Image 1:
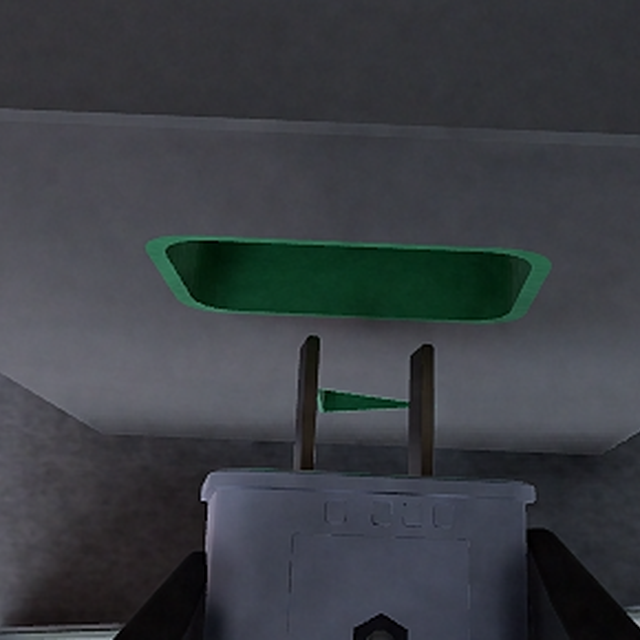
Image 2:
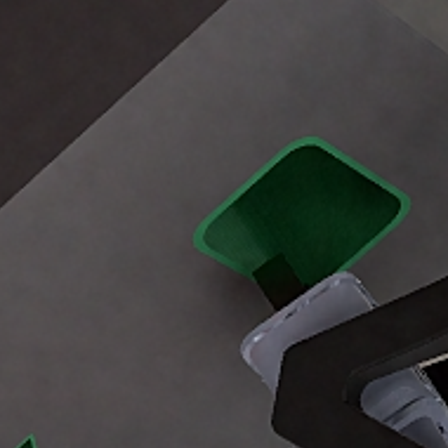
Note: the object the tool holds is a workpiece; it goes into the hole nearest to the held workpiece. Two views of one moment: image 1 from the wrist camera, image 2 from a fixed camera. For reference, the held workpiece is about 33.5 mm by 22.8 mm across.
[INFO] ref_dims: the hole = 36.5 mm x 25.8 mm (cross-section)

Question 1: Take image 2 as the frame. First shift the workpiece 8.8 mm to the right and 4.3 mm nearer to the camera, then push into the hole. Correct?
Not yet. Roll the workpiece 11.5° anticlockwise, as seen from its tail end. Then make that move, and slide it straight in.
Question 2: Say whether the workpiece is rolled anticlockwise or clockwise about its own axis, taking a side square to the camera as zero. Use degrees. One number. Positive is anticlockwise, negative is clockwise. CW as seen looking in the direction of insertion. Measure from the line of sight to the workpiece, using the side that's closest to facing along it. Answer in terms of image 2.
3.9
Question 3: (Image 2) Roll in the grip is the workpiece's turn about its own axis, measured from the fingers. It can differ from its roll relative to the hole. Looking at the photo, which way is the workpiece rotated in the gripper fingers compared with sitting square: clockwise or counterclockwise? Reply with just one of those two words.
clockwise
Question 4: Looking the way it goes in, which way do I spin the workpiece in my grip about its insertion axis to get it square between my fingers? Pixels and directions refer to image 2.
Counterclockwise
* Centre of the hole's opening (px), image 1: [350, 284]
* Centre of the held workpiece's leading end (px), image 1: [366, 345]
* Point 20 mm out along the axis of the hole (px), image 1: [339, 479]
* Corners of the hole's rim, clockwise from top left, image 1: [155, 238], [539, 254], [505, 322], [198, 309]
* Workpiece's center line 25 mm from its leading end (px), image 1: [359, 582]
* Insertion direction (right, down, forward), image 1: [0.04, -0.92, 0.40]
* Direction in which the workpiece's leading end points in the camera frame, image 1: [0.02, -0.92, 0.40]
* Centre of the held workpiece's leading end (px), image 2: [280, 278]
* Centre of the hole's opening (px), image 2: [304, 221]
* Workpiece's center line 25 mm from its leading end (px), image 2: [349, 384]
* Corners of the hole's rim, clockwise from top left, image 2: [192, 238], [305, 137], [410, 205], [302, 301]
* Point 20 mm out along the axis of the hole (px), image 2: [359, 304]
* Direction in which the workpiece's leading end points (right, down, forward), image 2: [-0.49, -0.69, 0.54]
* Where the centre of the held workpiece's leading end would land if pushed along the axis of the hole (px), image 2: [268, 261]
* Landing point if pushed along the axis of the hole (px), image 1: [368, 309]
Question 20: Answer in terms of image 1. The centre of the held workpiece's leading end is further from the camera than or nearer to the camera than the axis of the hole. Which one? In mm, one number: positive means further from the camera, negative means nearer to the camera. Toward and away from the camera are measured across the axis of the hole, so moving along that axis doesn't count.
9.6
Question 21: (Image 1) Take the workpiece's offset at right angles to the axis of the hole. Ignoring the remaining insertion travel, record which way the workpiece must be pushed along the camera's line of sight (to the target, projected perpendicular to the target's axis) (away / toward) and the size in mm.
Toward, 9.6 mm
